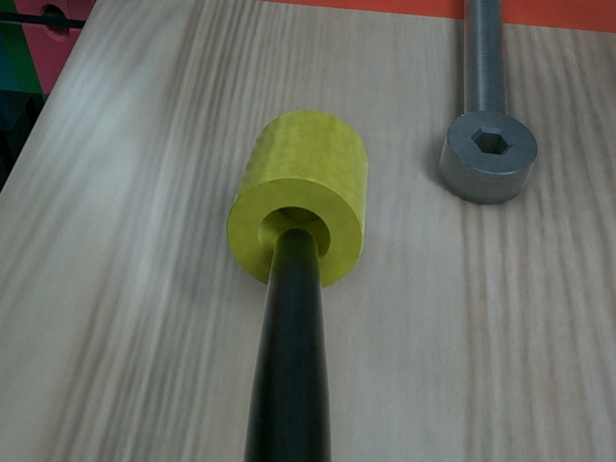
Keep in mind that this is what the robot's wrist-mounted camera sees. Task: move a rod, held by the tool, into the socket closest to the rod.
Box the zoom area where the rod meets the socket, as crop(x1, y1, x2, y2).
crop(210, 180, 410, 380)
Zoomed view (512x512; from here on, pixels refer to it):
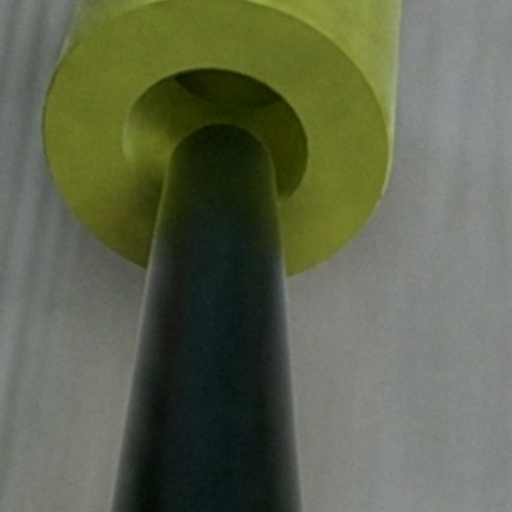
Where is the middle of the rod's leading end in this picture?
(221, 158)
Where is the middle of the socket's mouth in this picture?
(215, 148)
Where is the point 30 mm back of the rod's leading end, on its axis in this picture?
(211, 395)
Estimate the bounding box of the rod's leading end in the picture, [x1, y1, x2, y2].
[171, 114, 271, 201]
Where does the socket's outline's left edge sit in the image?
(123, 129)
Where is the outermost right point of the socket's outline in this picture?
(307, 167)
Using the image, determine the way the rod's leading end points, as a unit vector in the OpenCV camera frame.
[0.01, -0.48, 0.88]
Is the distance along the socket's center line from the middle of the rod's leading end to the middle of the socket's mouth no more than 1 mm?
yes
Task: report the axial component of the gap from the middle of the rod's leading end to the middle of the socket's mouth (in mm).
0.4 mm
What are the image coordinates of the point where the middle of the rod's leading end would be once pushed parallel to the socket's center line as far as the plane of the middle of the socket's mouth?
(221, 155)
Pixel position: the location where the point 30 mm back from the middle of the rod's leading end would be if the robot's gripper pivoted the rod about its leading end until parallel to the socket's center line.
(168, 420)
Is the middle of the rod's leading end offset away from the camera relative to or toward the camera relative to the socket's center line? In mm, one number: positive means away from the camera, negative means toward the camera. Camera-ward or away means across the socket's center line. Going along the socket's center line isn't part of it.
0.5
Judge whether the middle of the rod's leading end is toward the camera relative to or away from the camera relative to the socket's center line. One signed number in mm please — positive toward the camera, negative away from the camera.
-0.5
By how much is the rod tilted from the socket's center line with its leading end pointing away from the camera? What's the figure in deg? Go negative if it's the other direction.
5
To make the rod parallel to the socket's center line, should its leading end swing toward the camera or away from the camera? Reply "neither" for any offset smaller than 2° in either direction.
toward
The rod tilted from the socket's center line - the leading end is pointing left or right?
left
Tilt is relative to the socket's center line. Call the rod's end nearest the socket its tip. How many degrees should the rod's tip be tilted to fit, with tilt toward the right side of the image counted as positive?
4°
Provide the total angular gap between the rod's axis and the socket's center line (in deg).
7°
